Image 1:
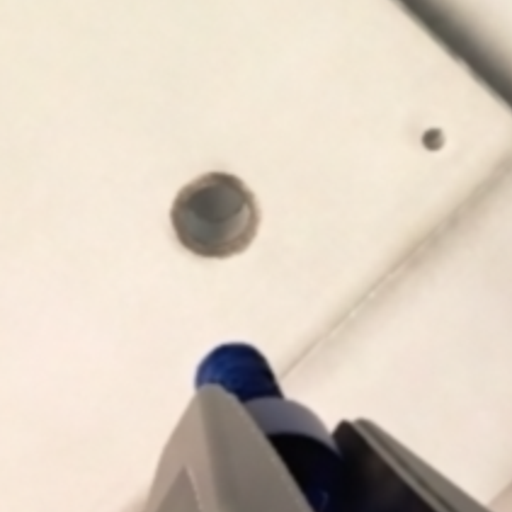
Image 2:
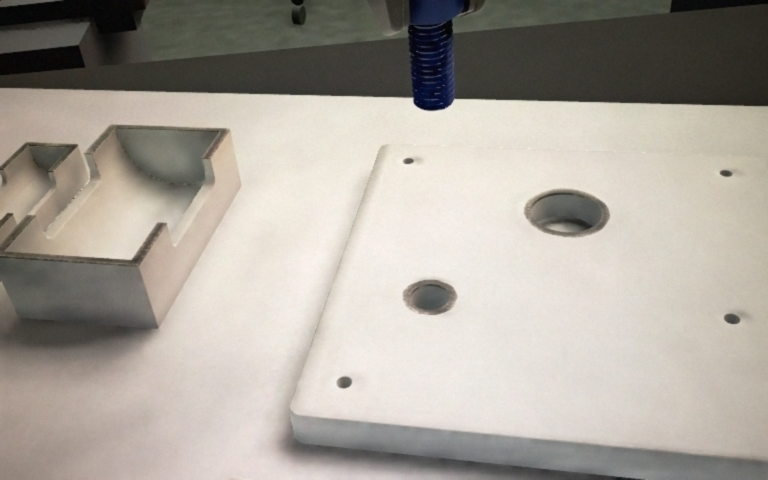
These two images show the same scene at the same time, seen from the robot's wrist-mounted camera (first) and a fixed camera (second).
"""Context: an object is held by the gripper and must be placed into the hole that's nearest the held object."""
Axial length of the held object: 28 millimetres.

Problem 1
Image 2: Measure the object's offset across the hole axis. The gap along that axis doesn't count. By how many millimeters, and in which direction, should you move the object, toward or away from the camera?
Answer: 4 mm away from the camera
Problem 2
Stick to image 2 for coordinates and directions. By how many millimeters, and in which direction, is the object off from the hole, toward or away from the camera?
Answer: 4 mm toward the camera
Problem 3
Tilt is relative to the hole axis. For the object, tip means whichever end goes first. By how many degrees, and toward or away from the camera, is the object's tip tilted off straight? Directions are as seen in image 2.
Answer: 9 degrees, away from the camera.
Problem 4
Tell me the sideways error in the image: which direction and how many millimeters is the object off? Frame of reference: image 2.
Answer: Right, 3 mm
